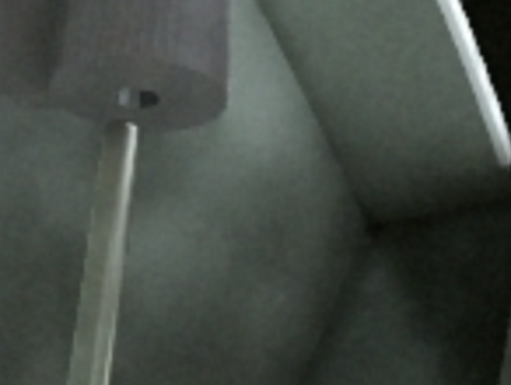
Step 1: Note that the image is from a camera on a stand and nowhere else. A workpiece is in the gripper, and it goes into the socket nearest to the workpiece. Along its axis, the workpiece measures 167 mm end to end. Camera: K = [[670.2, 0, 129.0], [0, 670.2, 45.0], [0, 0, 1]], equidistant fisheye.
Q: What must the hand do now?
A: Shift the workpiece 1 mm right and 2 mm toward the camera. Then guide it straight in.
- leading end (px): [124, 123]
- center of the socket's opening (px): [137, 98]
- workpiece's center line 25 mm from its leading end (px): [97, 328]
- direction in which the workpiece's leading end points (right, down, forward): [0.12, -0.87, 0.48]
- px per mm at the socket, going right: 8.2
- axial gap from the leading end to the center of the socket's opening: 3 mm
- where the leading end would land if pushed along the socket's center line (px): [126, 102]
